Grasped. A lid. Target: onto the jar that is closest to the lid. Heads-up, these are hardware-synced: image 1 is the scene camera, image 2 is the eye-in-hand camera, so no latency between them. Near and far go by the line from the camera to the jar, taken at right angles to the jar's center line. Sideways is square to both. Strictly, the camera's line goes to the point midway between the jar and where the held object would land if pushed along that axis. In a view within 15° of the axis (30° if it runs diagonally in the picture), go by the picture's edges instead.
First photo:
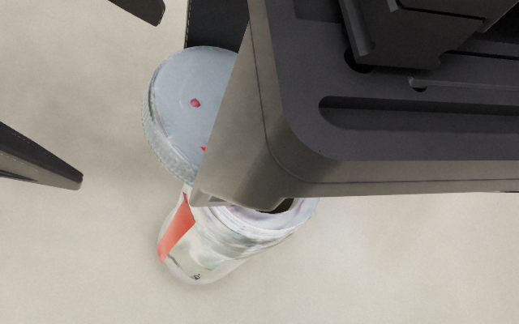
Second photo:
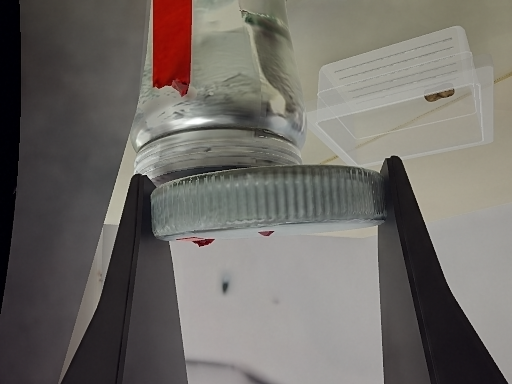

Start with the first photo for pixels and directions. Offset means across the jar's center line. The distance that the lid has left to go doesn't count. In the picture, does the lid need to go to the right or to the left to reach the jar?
It needs to go to the right.
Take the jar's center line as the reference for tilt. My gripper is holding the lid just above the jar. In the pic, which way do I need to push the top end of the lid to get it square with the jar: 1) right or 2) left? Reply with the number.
2
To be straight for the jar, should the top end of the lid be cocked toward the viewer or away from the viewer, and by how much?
Toward the viewer, 5°
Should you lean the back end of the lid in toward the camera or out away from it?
toward
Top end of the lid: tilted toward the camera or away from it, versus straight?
Away
